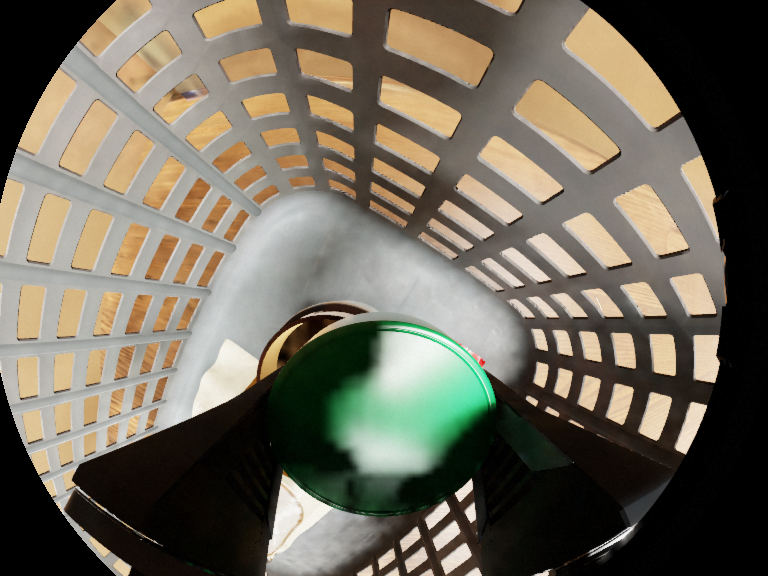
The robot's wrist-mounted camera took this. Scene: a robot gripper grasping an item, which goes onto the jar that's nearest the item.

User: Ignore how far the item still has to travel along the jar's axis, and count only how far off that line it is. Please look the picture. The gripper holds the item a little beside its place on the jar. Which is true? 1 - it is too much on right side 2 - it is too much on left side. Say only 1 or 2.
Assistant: 1
